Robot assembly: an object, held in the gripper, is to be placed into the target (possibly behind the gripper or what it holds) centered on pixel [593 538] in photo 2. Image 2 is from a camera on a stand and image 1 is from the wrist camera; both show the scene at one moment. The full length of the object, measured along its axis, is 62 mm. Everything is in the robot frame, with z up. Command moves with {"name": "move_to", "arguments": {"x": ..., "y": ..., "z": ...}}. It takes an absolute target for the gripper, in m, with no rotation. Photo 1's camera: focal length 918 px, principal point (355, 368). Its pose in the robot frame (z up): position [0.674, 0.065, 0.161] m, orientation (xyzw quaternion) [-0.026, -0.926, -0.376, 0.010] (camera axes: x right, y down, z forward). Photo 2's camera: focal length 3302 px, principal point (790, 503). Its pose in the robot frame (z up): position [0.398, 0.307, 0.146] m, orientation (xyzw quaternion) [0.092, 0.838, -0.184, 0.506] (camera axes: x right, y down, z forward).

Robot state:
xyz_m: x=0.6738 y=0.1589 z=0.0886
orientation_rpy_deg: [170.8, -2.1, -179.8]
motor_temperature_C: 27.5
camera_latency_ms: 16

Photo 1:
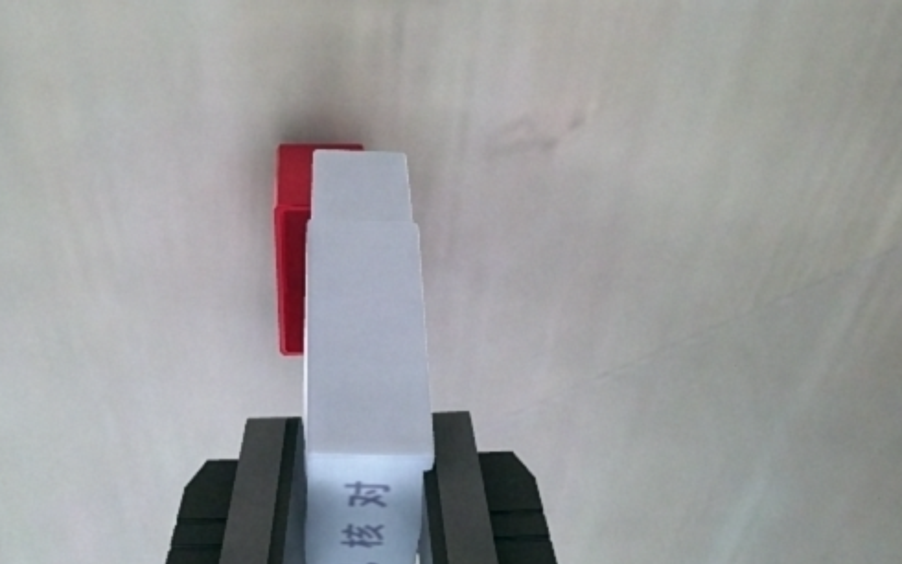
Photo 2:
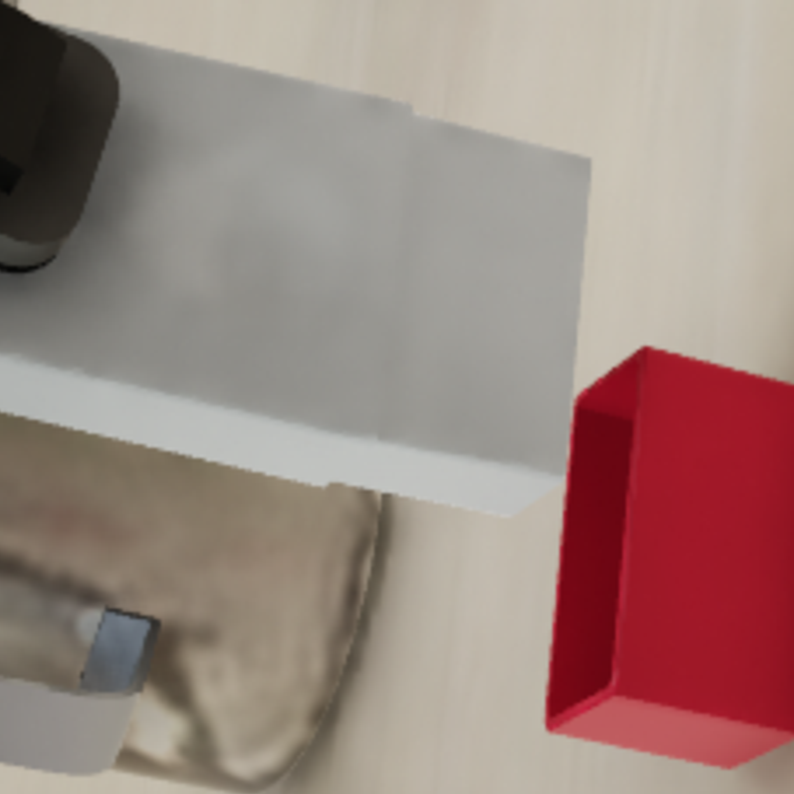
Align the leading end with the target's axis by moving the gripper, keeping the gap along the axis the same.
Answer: {"name": "move_to", "arguments": {"x": 0.6803, "y": 0.1764, "z": 0.0886}}
